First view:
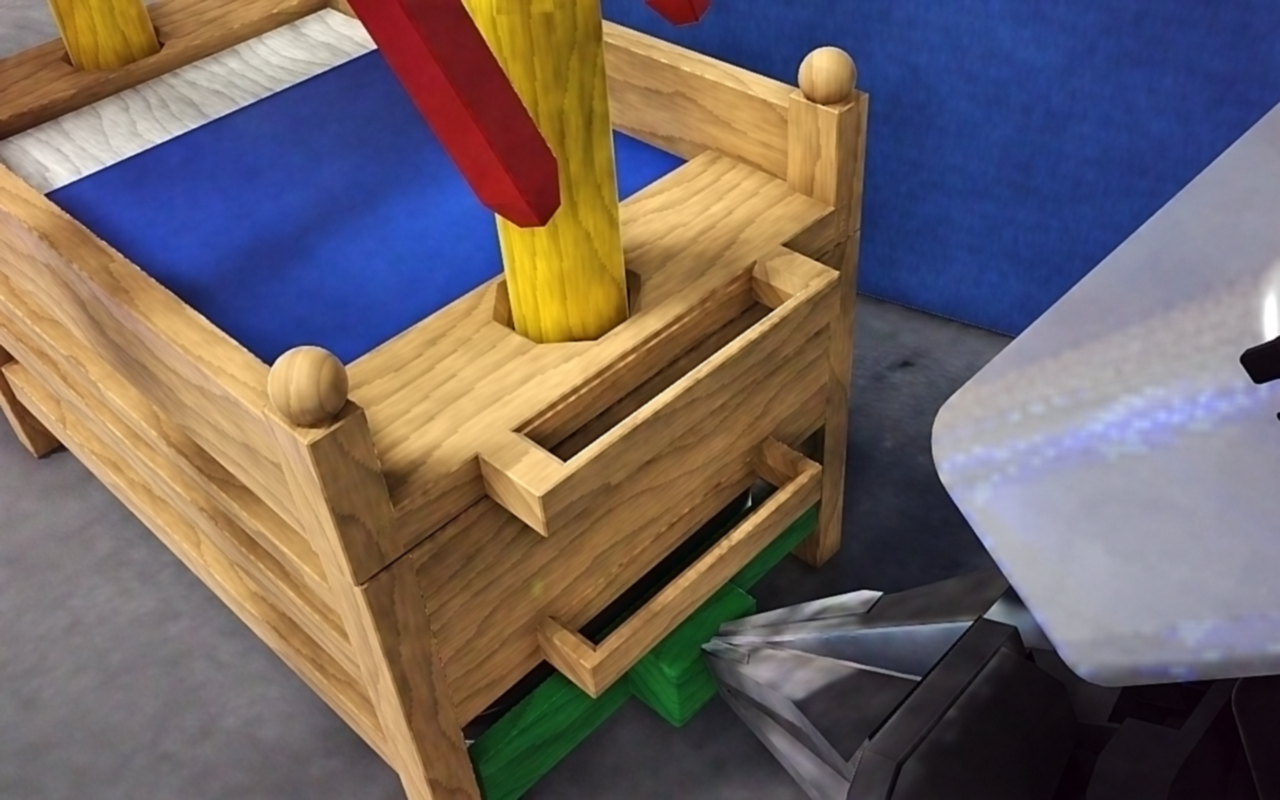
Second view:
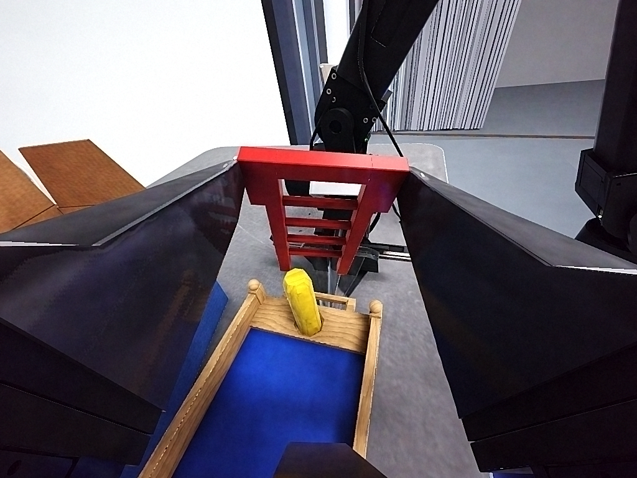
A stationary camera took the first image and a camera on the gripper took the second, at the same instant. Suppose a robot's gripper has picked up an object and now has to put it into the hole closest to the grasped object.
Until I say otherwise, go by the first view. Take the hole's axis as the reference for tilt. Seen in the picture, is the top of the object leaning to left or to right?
left

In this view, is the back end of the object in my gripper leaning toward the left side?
Yes

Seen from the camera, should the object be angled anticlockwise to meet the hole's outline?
No

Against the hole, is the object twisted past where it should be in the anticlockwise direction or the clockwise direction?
anticlockwise

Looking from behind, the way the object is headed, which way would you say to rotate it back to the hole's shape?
Clockwise.

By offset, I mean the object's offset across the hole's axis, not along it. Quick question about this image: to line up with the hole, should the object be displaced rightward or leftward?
It should be displaced rightward.

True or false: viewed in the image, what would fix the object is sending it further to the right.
True

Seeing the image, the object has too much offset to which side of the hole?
The left

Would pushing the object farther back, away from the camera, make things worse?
No

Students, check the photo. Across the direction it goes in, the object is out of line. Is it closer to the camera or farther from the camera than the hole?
Closer

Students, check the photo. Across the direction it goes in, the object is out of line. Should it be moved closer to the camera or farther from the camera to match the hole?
Farther
